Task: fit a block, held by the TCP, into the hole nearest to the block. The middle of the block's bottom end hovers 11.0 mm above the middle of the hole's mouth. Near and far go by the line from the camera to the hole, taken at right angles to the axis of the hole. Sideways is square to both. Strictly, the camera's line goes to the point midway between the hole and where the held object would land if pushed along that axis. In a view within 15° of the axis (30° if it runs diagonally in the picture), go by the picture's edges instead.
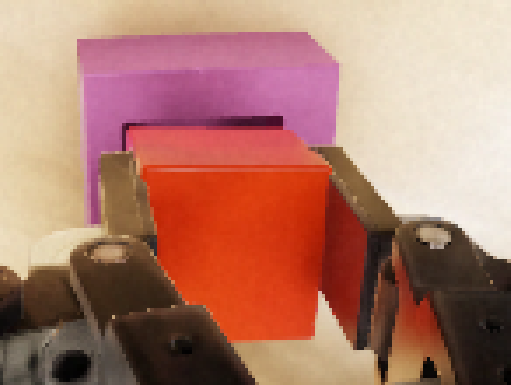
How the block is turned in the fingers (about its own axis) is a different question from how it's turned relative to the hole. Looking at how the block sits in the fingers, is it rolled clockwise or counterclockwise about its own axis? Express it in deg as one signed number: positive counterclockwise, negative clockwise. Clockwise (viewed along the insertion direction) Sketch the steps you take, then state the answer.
Across its leading end, its midline runs from (124, 208) to (286, 207)
Square in the fingers, that would run from (124, 211) to (287, 204)
So it's rolled about 2° clockwise
So: -2
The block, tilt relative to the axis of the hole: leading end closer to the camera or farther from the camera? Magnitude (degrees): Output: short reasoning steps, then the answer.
Leading end at (207, 207)
20 mm back along its center line: (226, 244)
If it were straight, that would be at (227, 258)
The difference has a component of 12.5 px closer to the camera
At about 4.77 px/mm, that's 12.5 / 4.77 = 2.6 mm
Its tail end leans asin(2.6 / 20) = 7° that way, so its leading end points farther from the camera
So: 7° farther
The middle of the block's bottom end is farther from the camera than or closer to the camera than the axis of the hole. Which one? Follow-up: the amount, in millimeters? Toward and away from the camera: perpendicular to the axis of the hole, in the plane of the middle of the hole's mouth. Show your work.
Leading end at (207, 207), hole at (202, 192)
Gap along the axis ≈ 11.0 mm
Pushed straight in, it lands at (197, 184)
Its miss has a component of 10.0 px closer to the camera
Scale that way ≈ 4.23 px/mm
Offset = 10.0 / 4.23 = 2.4 mm
So: 2.4 mm closer
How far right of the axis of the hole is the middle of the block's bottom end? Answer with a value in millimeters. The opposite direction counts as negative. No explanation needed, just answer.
-0.3
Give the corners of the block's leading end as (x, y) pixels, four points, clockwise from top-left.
(126, 126), (293, 128), (280, 282), (123, 285)
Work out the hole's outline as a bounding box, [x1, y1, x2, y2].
[121, 114, 284, 267]
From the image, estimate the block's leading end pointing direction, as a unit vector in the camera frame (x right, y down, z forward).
[-0.07, -0.38, 0.92]
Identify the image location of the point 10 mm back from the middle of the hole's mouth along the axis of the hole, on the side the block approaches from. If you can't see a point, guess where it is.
(211, 214)
